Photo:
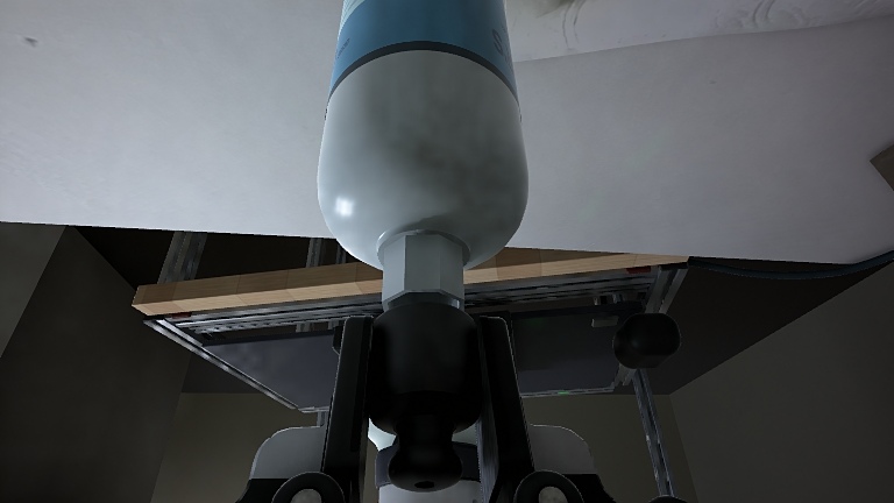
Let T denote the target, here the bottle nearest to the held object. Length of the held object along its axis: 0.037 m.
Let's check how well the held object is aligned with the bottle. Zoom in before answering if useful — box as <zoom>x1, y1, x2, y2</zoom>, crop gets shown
<zoom>300, 213, 590, 503</zoom>
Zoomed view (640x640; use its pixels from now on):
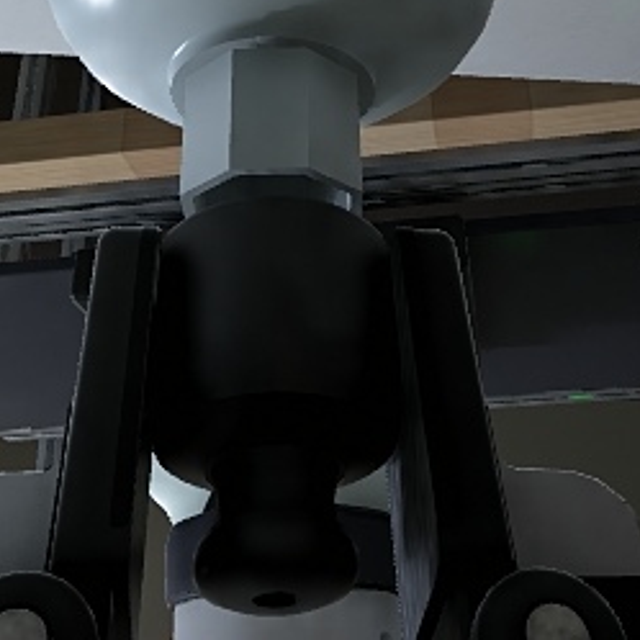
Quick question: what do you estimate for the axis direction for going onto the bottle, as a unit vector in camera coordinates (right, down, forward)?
[-0.02, -0.84, 0.54]
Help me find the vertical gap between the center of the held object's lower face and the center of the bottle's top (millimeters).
6.1 mm
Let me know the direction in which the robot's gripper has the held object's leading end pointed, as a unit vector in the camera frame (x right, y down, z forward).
[-0.04, -0.73, 0.68]
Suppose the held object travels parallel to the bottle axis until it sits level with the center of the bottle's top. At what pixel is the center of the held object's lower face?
(273, 214)
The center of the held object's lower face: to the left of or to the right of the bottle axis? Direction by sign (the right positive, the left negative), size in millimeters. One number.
0.1
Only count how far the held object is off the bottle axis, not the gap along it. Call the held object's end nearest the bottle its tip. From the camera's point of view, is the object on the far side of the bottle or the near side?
The far side
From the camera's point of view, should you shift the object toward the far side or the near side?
The near side
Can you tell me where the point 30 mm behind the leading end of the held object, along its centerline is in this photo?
(275, 526)
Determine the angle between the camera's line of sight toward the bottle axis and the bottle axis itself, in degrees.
64°
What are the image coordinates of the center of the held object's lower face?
(273, 263)
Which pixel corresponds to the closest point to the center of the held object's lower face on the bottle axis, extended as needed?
(272, 259)
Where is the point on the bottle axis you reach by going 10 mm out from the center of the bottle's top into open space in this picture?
(272, 290)
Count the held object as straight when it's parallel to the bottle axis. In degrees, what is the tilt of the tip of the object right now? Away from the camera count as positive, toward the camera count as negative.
+11°
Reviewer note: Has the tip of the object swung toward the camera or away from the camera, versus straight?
The tip has swung 11° away from the camera.
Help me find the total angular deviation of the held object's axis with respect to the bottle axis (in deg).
11°
